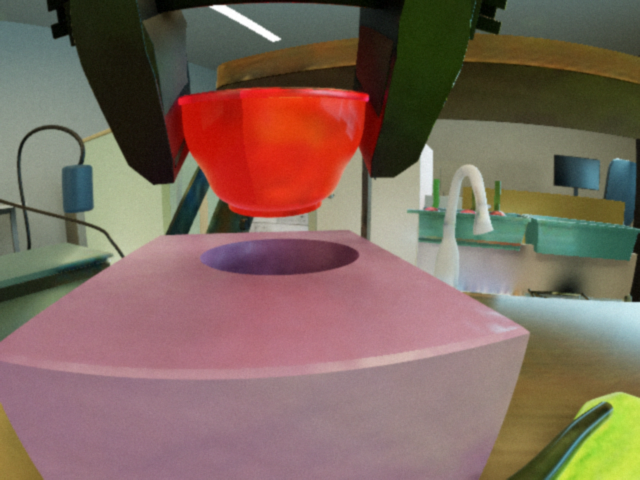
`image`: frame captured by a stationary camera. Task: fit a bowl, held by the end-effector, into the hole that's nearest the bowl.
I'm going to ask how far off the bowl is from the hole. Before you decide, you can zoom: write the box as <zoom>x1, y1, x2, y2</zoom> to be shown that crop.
<zoom>130, 0, 420, 290</zoom>
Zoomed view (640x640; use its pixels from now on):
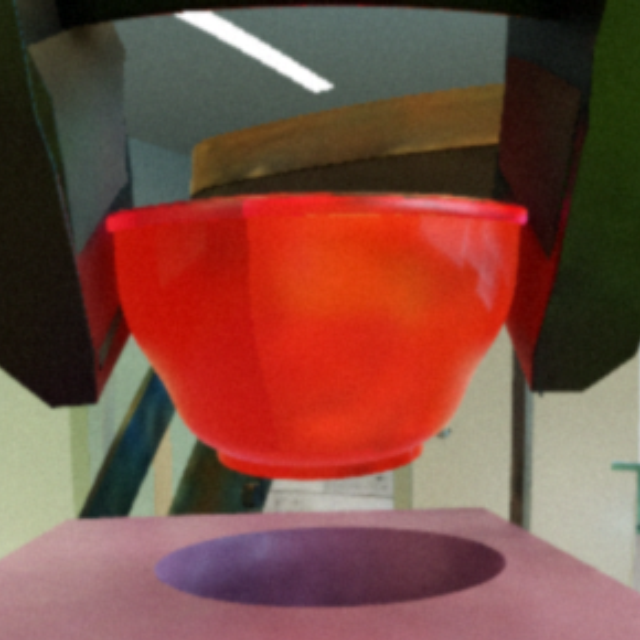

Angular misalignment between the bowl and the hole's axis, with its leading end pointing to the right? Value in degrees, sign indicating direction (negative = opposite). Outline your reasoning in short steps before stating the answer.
Leading end at (320, 446)
20 mm back along its center line: (317, 280)
If it were straight, that would be at (320, 282)
The difference has a component of 2.9 px to the left
At about 8.53 px/mm, that's 2.9 / 8.53 = 0.3 mm
Its top leans asin(0.3 / 20) = 1° that way, so its leading end points to the right
Answer: 1

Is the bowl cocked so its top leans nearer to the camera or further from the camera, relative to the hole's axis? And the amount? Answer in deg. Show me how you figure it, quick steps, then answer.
If it were straight, the bowl would be seen about 86° from end-on
It's seen about 74° from end-on
Its top leans 86 - 74 = 12° nearer to the camera, so its leading end points further from the camera
Answer: nearer, 12°
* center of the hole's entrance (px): (330, 557)
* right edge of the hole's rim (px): (500, 553)
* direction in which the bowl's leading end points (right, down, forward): [-0.02, 0.92, 0.39]
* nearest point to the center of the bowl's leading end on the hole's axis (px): (328, 444)
